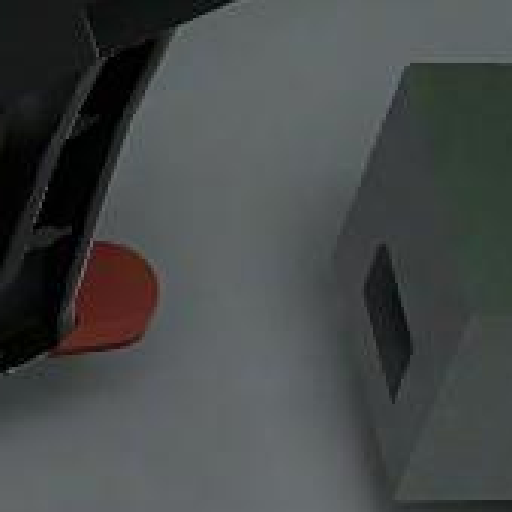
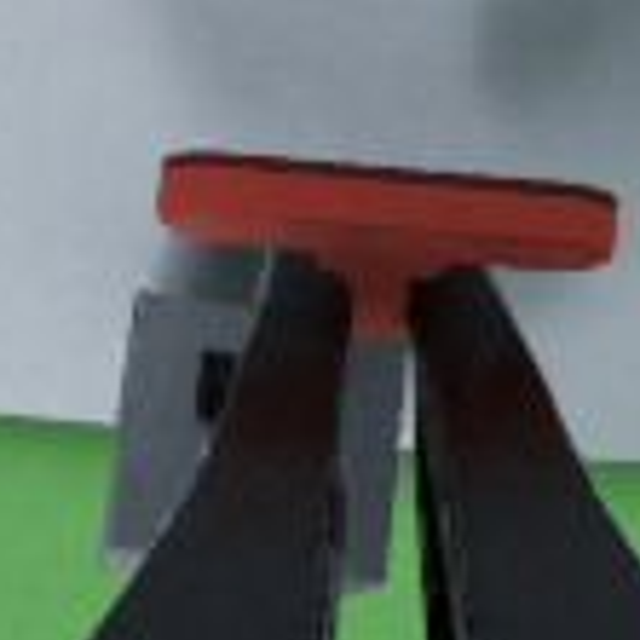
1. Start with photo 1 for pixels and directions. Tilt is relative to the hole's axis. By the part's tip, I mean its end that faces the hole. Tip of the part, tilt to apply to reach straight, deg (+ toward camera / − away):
9°
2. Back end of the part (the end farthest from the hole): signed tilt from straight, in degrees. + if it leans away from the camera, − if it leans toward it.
-9°
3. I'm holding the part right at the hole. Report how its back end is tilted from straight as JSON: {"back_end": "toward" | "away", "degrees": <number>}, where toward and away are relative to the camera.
{"back_end": "toward", "degrees": 9}
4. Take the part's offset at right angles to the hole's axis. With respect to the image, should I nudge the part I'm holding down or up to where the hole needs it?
down
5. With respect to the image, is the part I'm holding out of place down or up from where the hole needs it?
up
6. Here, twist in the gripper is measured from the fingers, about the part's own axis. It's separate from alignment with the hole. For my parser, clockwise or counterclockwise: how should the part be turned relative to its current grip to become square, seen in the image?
counterclockwise
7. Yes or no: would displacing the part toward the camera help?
Yes
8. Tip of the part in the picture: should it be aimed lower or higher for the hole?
lower
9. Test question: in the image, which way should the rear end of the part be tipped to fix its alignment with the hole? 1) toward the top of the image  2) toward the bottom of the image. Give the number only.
1
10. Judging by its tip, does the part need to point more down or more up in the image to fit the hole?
down
